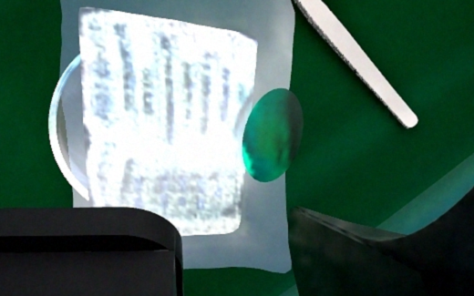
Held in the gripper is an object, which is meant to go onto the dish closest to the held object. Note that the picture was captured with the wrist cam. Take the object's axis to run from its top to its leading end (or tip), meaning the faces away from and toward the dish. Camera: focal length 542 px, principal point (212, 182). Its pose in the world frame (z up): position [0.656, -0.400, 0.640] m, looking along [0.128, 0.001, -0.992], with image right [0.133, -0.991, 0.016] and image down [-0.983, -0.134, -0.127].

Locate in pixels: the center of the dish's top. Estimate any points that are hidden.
(147, 120)
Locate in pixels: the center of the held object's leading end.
(181, 93)
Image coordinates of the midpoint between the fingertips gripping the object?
(180, 218)
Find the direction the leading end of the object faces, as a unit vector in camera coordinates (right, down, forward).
[-0.04, -0.02, 1.00]
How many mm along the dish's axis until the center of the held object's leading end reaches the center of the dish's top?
Hard to tell from nearly end-on: roughly 18 to 39 mm. A side view would settle it.
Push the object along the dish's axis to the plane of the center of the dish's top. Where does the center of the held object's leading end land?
(184, 117)
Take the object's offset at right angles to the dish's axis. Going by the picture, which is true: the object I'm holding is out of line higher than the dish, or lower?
higher
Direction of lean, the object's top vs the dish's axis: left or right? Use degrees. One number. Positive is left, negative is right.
-1
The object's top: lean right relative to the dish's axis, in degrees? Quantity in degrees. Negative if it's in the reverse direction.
+1
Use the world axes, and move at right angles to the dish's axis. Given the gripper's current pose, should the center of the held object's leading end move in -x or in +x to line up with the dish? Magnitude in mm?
-x, 3.1 mm
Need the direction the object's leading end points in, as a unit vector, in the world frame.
[0.15, 0.04, -0.99]
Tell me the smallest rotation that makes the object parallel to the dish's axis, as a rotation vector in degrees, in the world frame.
[-2, 8, 0]
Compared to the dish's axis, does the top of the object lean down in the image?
Yes
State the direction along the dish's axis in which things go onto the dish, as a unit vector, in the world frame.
[0.00, 0.00, -1.00]
